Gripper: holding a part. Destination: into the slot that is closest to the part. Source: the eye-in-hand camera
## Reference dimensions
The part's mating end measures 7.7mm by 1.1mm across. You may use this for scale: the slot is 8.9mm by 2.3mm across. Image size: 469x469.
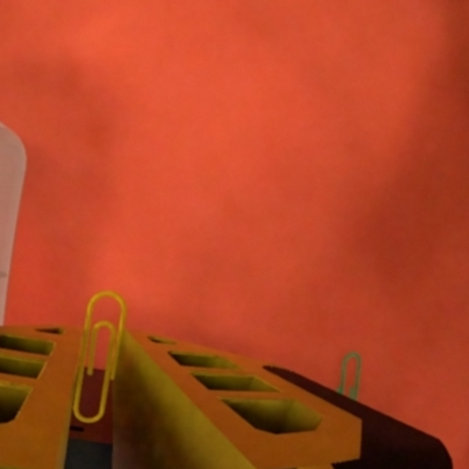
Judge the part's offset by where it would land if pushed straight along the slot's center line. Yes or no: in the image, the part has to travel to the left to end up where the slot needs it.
Yes
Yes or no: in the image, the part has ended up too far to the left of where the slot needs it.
No
